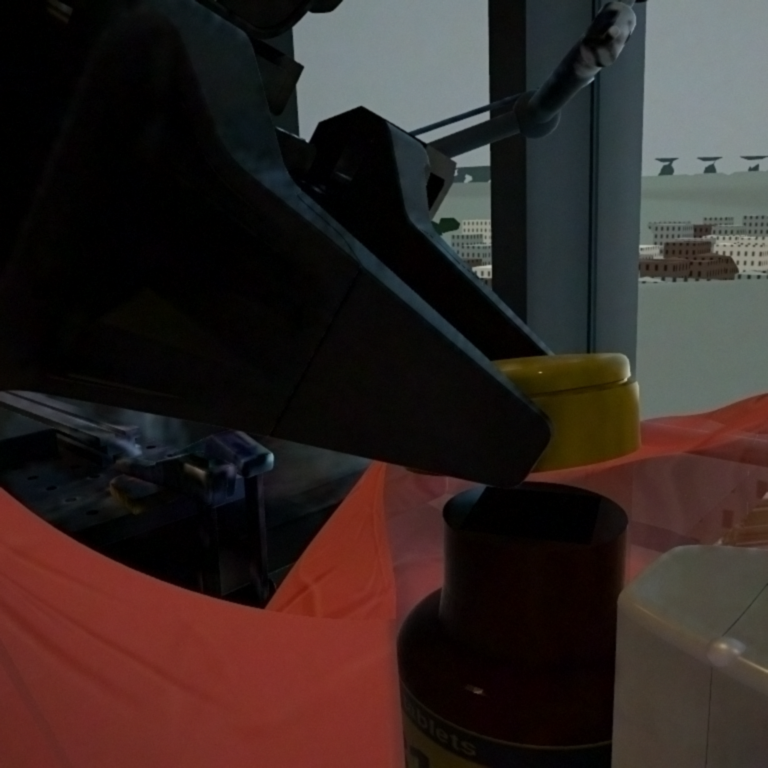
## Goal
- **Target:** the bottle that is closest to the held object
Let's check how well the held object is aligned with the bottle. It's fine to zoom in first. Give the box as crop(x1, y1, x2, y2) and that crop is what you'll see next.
crop(350, 300, 700, 650)
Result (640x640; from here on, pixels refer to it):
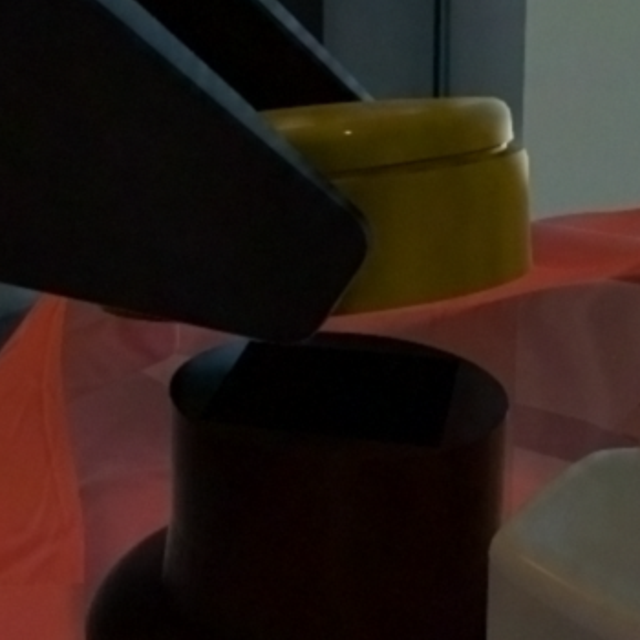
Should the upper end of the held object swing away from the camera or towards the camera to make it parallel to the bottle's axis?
towards
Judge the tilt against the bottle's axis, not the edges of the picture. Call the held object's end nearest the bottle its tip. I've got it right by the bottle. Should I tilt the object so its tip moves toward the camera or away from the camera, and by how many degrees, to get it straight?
Tip away from the camera, 9°
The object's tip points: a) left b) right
b
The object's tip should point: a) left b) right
a
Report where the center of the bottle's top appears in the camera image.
(335, 387)
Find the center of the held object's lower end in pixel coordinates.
(308, 279)
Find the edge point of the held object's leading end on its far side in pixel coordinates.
(313, 250)
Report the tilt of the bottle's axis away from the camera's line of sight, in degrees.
68
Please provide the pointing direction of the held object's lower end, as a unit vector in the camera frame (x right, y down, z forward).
[0.12, 0.99, 0.04]
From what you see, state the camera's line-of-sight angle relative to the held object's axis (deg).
81
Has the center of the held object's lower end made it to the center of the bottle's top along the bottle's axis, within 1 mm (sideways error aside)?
no
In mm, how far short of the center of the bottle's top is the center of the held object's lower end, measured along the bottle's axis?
10.5 mm
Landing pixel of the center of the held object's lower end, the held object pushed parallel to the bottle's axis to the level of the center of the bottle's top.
(307, 386)
